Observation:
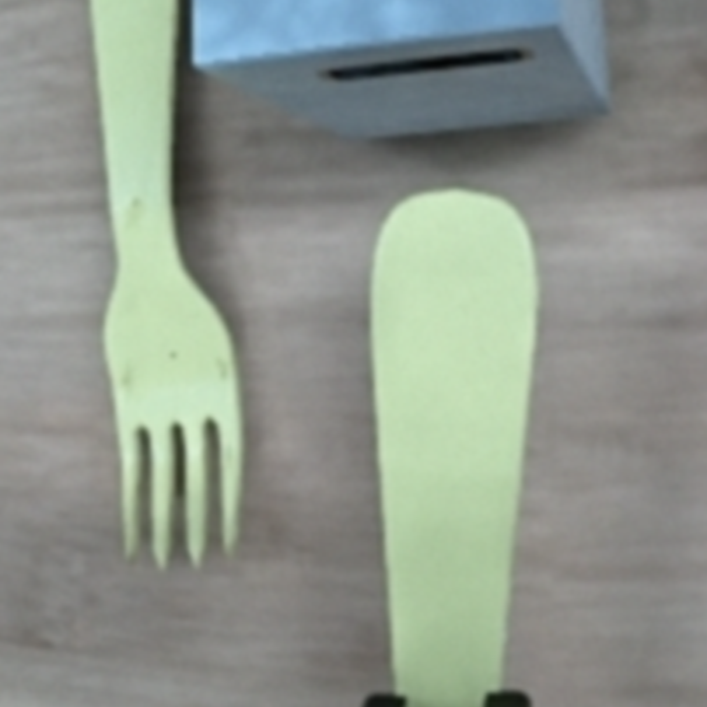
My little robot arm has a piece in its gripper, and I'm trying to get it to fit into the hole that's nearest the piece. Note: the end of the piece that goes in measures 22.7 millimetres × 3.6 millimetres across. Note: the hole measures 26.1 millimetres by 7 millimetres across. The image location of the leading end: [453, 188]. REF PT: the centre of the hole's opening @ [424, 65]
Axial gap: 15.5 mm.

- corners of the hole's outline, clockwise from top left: [321, 70], [517, 48], [526, 60], [339, 81]
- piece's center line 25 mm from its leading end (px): [454, 372]
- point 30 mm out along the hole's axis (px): [437, 294]
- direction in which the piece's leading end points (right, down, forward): [-0.01, -1.00, 0.09]
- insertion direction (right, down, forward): [-0.06, -0.99, 0.09]
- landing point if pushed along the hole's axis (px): [447, 78]
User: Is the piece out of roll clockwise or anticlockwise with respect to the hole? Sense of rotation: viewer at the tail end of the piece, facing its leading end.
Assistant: clockwise
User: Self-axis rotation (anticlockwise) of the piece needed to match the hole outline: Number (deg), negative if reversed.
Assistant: 9
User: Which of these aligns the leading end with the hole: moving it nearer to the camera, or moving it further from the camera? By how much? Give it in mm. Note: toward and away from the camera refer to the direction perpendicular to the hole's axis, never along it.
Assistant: 9 mm nearer
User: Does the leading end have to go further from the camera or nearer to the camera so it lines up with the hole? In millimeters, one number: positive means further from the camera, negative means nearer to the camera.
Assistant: -9
